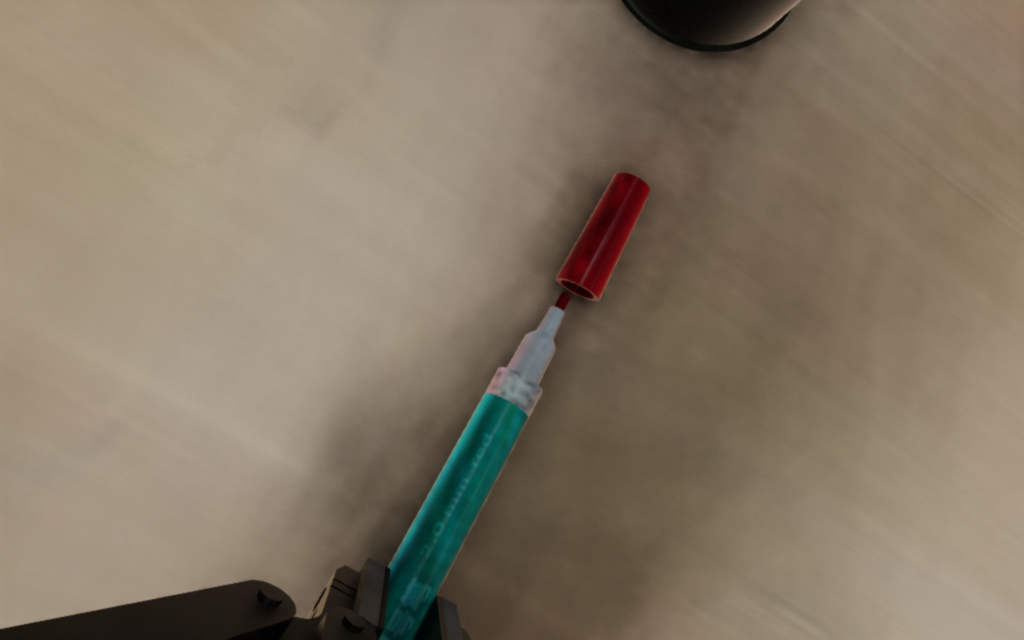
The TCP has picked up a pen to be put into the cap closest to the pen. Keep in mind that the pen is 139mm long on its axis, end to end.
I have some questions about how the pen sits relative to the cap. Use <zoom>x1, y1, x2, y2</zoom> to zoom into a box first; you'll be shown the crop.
<zoom>510, 240, 660, 390</zoom>
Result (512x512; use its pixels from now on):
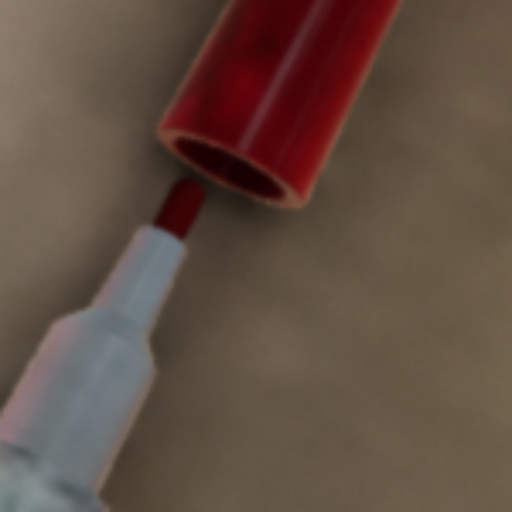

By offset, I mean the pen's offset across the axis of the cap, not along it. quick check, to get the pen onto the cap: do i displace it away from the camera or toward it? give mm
away from the camera, 3.6 mm

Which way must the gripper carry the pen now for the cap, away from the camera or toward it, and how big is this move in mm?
Away from the camera, 3.6 mm.

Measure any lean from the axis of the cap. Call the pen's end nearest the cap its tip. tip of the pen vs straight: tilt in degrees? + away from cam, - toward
+12.2°

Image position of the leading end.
[194, 182]

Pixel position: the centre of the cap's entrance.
[229, 168]

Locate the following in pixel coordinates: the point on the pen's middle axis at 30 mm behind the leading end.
[56, 439]

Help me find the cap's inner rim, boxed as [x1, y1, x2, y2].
[174, 138, 284, 198]

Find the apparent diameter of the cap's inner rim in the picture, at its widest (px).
123 px

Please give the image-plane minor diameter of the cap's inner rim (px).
27 px

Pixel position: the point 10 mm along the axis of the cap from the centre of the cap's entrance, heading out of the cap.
[184, 255]

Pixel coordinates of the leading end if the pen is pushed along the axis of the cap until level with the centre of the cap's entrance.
[211, 150]

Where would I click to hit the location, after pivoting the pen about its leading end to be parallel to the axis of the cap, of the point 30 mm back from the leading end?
[53, 450]
